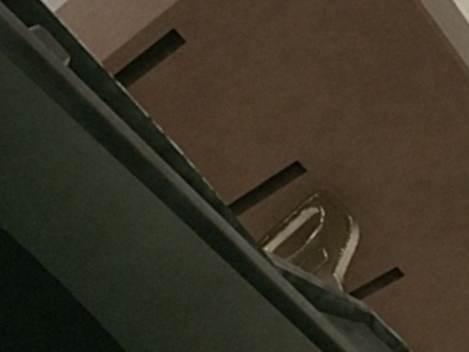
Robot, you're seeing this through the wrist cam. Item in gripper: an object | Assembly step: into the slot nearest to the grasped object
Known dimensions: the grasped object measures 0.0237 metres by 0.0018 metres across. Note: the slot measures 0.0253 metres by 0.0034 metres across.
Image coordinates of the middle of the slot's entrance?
(250, 199)
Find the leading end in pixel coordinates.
(286, 219)
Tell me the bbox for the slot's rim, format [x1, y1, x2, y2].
[195, 159, 307, 236]
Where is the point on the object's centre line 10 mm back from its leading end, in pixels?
(300, 254)
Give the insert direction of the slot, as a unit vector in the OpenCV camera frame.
[0.00, -0.66, 0.75]
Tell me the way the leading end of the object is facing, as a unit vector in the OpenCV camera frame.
[-0.18, -0.65, 0.74]
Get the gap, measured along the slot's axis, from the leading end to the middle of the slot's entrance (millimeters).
9.2
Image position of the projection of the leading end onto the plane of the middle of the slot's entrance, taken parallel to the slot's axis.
(284, 189)
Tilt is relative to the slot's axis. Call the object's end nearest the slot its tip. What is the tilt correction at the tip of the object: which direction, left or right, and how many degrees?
Right, 11°
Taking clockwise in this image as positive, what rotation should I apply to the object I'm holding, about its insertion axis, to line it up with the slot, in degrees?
+6°
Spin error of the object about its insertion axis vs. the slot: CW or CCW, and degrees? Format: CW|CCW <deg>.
CCW 6
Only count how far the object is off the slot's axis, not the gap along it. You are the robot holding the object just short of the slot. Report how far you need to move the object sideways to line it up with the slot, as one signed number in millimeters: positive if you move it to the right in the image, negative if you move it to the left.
-6.7 mm
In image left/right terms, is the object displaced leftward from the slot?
No
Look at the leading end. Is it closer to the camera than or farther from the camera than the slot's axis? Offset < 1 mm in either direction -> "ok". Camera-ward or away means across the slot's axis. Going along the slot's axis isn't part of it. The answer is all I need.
closer
